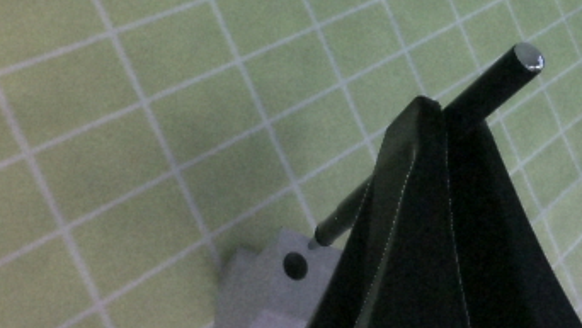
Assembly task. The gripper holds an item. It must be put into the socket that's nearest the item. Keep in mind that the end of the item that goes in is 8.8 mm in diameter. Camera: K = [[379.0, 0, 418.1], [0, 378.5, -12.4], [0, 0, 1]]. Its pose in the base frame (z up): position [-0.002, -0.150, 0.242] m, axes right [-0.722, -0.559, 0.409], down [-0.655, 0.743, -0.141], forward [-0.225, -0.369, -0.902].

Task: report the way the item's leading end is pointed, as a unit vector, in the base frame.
[-0.20, 0.59, -0.78]

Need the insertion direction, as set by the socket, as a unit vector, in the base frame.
[-0.13, 0.87, -0.48]

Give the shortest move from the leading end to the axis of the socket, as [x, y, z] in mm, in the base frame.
[1.0, 1.3, 2.1]

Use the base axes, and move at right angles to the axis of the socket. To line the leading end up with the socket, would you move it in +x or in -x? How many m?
+x, 0.0010 m

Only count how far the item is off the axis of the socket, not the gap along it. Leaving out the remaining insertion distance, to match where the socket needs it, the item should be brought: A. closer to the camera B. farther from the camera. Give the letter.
A

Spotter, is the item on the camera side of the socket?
No

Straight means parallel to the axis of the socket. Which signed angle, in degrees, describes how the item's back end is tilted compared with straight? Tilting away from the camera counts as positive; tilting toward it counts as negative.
-24°

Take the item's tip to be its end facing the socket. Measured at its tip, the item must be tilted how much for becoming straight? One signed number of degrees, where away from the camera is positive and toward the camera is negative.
-24°
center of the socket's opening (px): (295, 265)
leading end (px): (311, 246)
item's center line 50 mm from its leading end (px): (364, 199)
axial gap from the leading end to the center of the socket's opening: 0.0088 m
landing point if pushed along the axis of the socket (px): (299, 261)
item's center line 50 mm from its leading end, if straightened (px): (382, 155)
